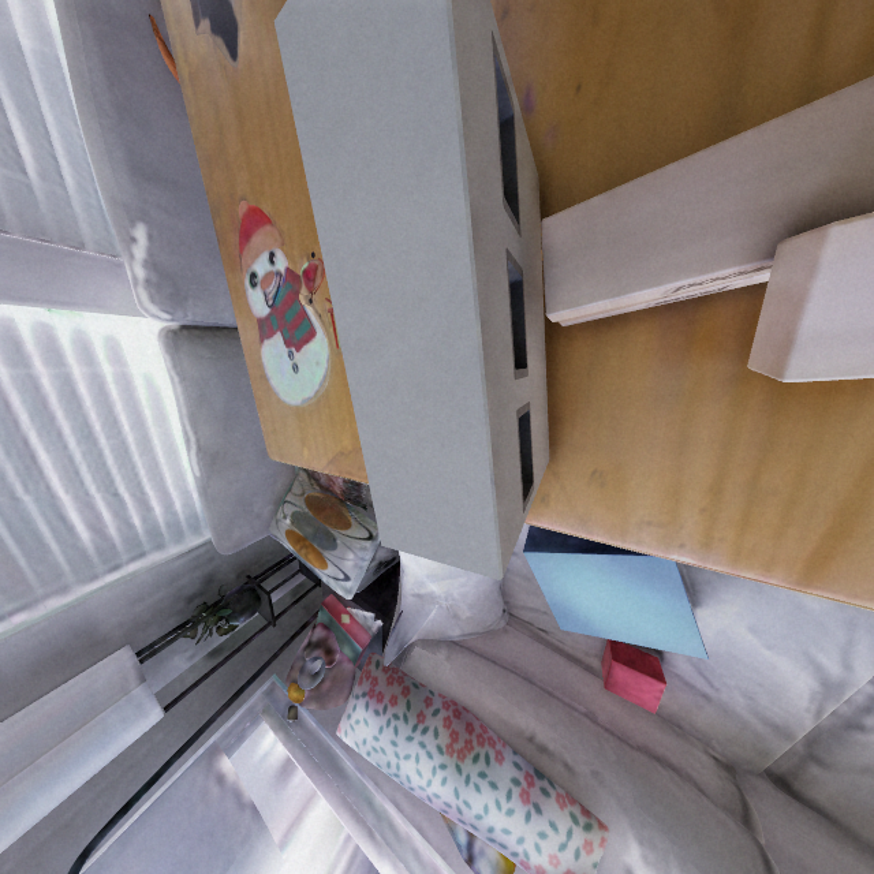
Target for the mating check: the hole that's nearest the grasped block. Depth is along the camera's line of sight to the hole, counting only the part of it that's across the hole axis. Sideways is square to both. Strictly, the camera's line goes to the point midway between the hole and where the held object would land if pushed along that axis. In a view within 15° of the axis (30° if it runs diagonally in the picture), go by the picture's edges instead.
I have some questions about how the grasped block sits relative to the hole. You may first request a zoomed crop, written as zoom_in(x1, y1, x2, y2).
zoom_in(384, 120, 874, 610)
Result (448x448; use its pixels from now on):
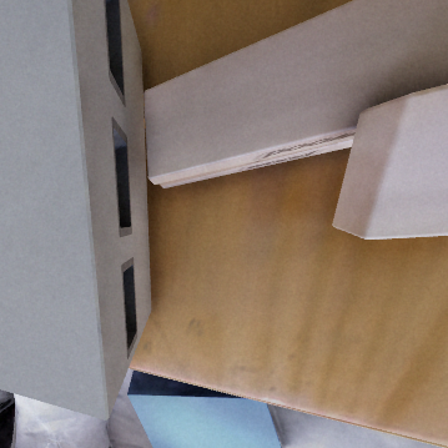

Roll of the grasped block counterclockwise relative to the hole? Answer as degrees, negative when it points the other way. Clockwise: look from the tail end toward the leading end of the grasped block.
+9

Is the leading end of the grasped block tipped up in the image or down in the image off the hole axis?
up

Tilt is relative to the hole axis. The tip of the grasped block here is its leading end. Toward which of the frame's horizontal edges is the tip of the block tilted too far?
Toward the top edge

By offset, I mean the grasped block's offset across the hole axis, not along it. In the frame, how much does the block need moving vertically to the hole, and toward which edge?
8.7 mm, toward the top edge

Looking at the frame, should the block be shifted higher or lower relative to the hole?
Higher

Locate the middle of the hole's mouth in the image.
[123, 183]

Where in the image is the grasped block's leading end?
[361, 174]

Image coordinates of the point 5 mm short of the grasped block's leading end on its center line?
[400, 168]

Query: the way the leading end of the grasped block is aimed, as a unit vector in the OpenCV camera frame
[-0.86, -0.03, 0.51]

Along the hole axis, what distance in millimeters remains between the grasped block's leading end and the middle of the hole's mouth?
47.7 mm

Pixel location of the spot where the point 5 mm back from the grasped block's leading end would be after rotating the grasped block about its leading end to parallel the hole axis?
[400, 167]

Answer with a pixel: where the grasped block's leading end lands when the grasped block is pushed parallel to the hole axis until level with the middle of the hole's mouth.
[125, 213]

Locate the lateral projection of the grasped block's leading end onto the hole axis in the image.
[369, 126]
